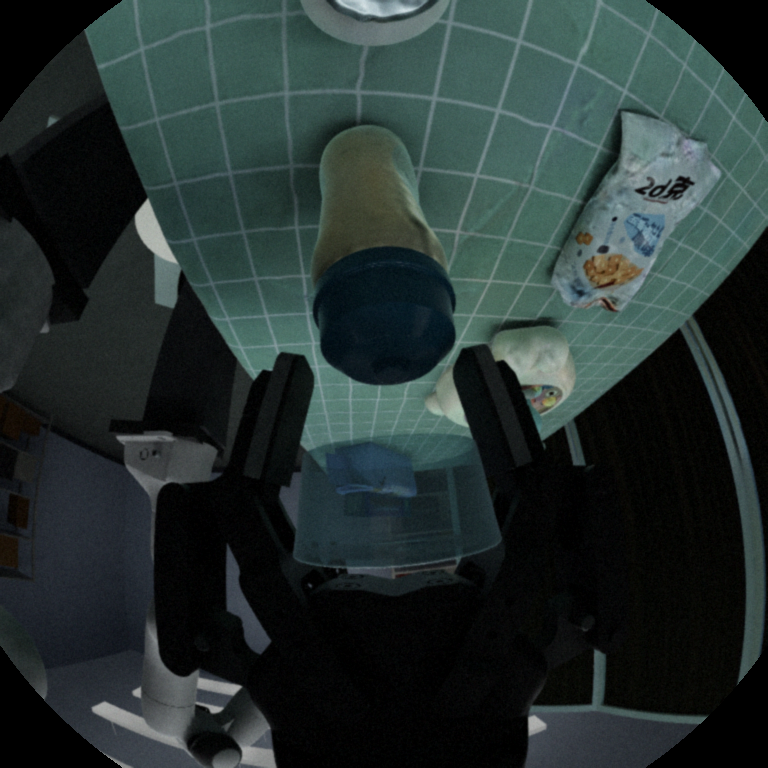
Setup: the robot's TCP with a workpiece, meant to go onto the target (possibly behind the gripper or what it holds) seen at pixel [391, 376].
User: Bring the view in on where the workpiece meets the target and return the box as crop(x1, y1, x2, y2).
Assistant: crop(220, 330, 510, 620)
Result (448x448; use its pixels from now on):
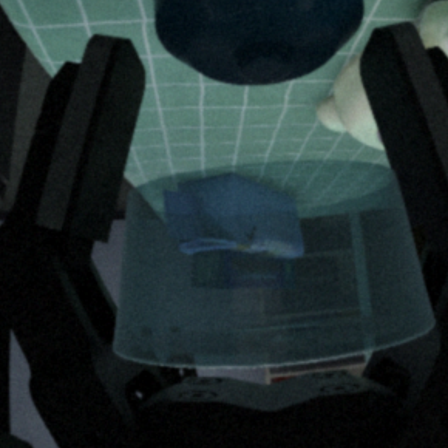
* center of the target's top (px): [265, 71]
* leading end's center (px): [262, 194]
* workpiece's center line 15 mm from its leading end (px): [269, 277]
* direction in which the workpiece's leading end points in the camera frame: [-0.07, -0.92, 0.39]
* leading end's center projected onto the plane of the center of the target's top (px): [252, 78]
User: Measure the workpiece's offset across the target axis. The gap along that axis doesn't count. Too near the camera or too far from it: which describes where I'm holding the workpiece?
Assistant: Too far from it.
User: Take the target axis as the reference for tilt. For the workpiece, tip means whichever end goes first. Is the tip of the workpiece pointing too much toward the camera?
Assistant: Yes
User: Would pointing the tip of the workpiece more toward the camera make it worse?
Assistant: Yes
